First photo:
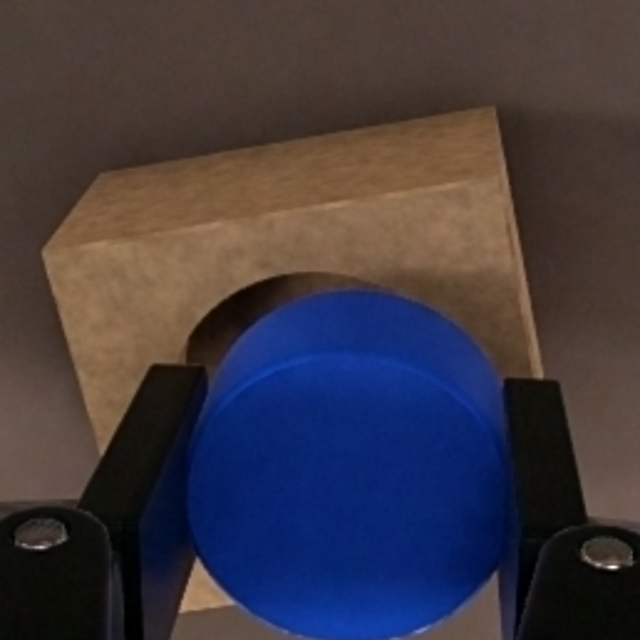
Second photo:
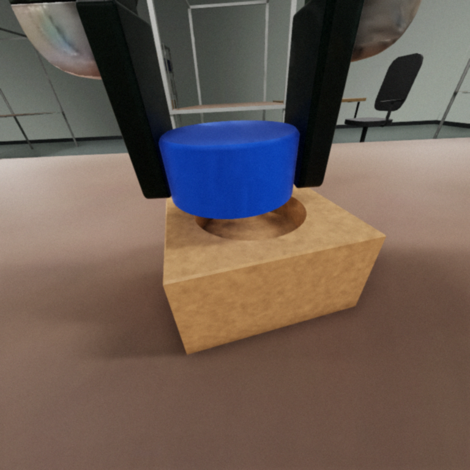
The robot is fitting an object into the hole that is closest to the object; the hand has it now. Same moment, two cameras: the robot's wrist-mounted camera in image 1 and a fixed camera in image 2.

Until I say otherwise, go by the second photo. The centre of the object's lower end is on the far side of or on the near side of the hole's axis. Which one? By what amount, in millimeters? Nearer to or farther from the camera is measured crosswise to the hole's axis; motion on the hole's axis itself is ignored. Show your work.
The second photo: leading end at (231, 188), hole at (249, 208)
The first photo: leading end at (357, 431), hole at (318, 407)
Let g be the gap along the axis, d the offset away from the second photo's camera, and s the offset to the right in the second photo
s ≈ -5.6 mm
In the second photo it looks 6.7 mm out along the axis: 0.89 g + 0.45 d + 0.02 s = 6.7
In the first photo it looks 2.0 mm out along the axis: 0.5 g + 0.86 d + 0.09 s = 2.0
Solving: g = 8.8 mm, d = -2.2 mm
Answer: 2.2 mm to the near side

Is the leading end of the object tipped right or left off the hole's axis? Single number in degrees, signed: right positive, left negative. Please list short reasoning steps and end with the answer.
Leading end at (231, 188)
10 mm back along its center line: (230, 156)
If it were straight, that would be at (230, 155)
The difference has a component of 0.1 px left
At about 3.39 px/mm, that's 0.1 / 3.39 = 0.0 mm
Its rear end leans asin(0.0 / 10) = 0° that way
Answer: 0

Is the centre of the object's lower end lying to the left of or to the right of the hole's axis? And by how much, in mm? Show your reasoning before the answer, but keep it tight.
Leading end at (231, 188), hole at (249, 208)
Gap along the axis ≈ 8.6 mm
Pushed straight in, it lands at (233, 212)
Its miss has a component of 16.0 px left
Scale that way ≈ 2.86 px/mm
Offset = 16.0 / 2.86 = 5.6 mm
Answer: 5.6 mm left
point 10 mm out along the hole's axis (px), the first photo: (310, 447)
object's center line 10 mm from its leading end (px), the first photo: (351, 472)
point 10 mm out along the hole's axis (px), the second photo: (249, 181)
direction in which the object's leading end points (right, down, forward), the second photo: [0.05, 0.81, 0.59]
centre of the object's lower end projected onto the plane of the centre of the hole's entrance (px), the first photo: (361, 397)

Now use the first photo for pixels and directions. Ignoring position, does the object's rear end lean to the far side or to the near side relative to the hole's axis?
near side

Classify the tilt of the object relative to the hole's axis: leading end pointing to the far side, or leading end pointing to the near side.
far side
